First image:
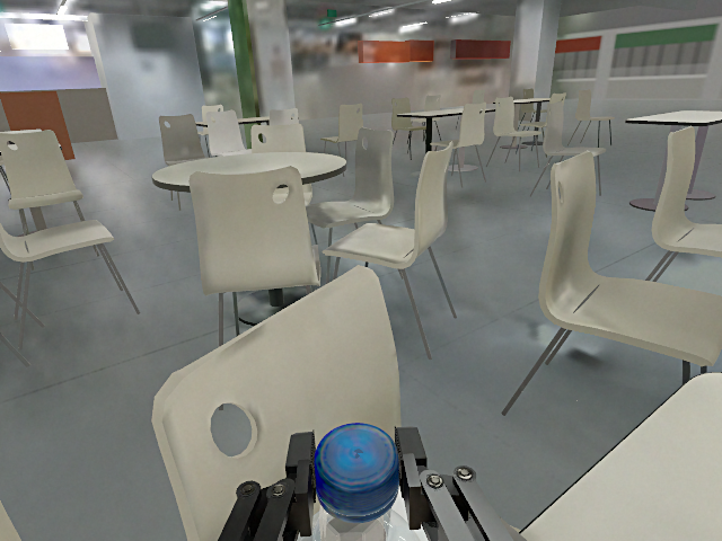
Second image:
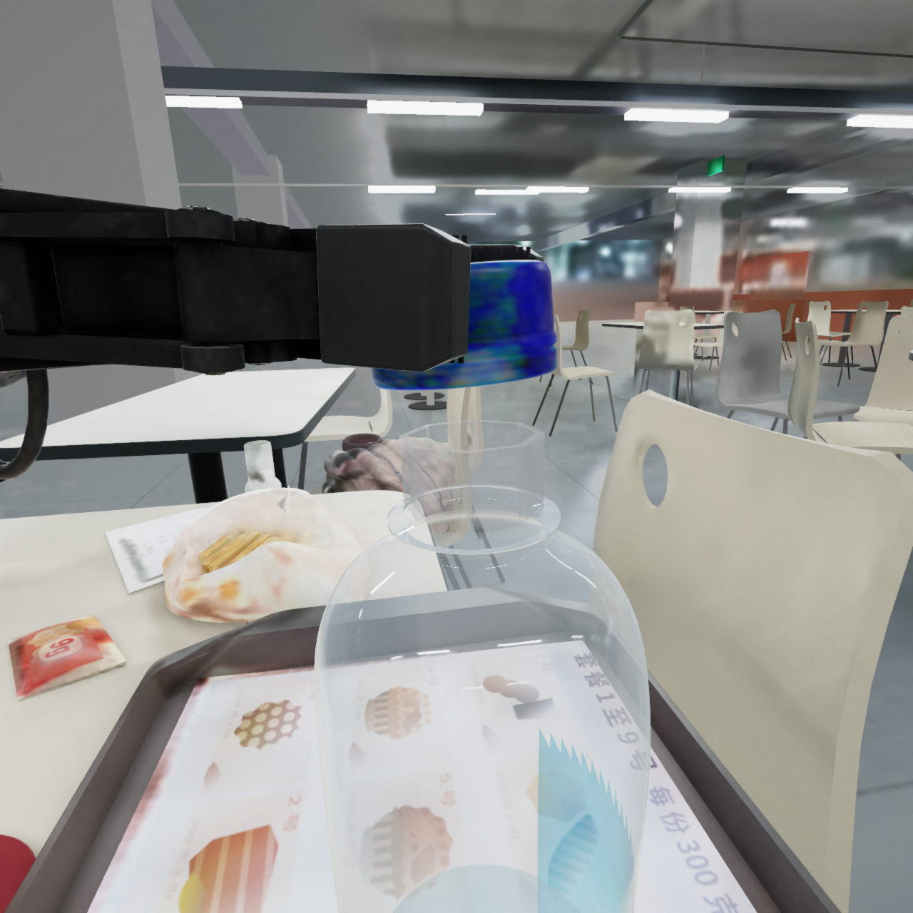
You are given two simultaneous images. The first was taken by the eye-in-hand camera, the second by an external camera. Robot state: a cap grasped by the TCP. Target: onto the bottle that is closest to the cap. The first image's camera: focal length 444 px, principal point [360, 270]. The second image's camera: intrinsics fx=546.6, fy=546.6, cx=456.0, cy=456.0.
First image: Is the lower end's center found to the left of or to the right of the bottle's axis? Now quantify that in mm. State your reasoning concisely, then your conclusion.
Lower end at [357, 484], bottle at [351, 506]
Gap along the axis ≈ 11.0 mm
Pushed straight on, it lands at [358, 505]
Its miss has a component of 7.1 px to the right
Scale that way ≈ 2.58 px/mm
Offset = 7.1 / 2.58 = 2.8 mm
Final answer: 2.8 mm right
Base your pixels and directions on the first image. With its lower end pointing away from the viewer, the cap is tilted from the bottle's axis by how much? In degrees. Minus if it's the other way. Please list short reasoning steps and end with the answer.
If it were straight, the cap would be seen about 41° from end-on
It's seen about 38° from end-on
Its upper end leans 41 - 38 = 3° toward the viewer, so its lower end points away from the viewer
Final answer: 3
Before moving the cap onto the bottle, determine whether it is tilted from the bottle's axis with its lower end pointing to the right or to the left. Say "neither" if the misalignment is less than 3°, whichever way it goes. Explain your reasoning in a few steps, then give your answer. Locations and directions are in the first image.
Lower end at [357, 484]
10 mm back along its center line: [356, 466]
If it were straight, that would be at [356, 465]
The difference has a component of 0.4 px to the right
At about 2.71 px/mm, that's 0.4 / 2.71 = 0.1 mm
Its upper end leans asin(0.1 / 10) = 1° that way, so its lower end points to the left
Final answer: neither
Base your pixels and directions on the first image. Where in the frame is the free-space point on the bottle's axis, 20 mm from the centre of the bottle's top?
[349, 468]
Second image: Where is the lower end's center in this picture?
[464, 375]
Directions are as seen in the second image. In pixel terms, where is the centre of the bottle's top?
[471, 434]
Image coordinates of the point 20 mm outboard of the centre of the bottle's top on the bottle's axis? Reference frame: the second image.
[468, 320]
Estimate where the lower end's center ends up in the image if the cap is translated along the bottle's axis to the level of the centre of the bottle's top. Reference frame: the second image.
[466, 437]
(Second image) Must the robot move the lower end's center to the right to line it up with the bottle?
Yes
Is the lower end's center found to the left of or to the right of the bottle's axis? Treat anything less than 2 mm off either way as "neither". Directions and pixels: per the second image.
neither
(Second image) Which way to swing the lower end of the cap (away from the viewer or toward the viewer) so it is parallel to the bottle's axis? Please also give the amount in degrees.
0°
